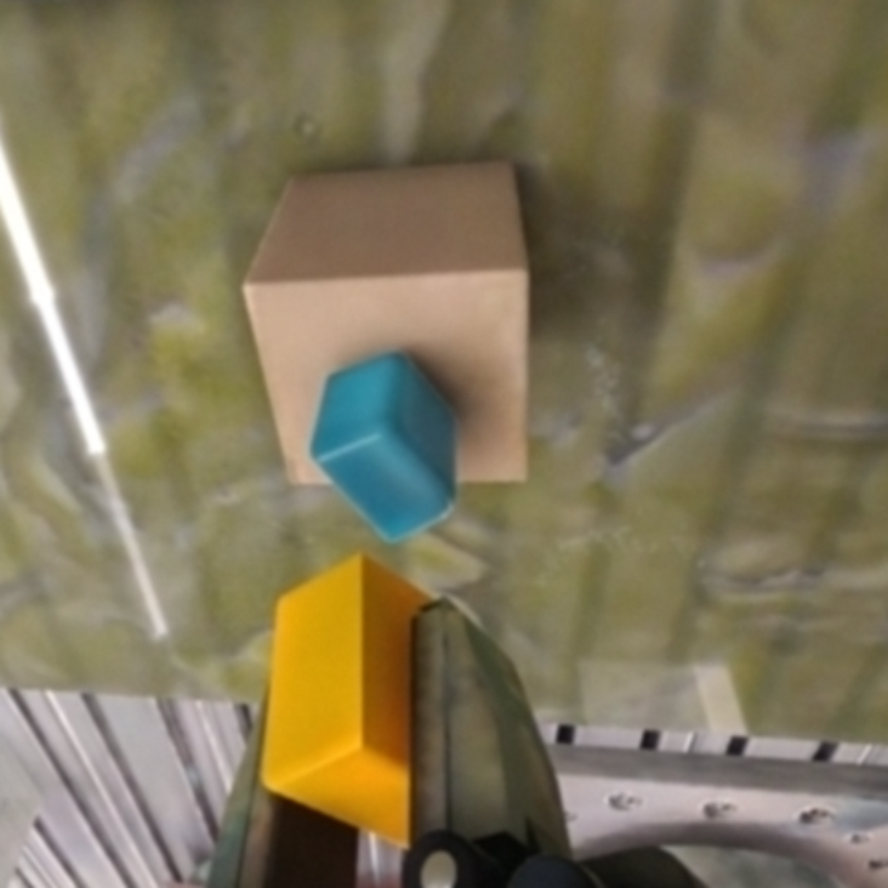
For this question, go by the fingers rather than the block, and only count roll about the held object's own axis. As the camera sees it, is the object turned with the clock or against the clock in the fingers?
against
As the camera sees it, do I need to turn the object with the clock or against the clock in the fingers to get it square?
with
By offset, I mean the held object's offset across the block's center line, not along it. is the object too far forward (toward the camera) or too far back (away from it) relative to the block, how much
too far back, 0.9 mm
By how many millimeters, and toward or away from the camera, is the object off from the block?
0.9 mm away from the camera.
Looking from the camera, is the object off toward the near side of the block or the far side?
Far side
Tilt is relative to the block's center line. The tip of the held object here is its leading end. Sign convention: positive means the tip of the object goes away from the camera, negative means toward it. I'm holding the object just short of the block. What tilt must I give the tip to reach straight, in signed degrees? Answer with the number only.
2
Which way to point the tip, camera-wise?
Away from the camera.
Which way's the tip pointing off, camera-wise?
Toward the camera.
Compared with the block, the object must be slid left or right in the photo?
Left
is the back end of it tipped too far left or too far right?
right
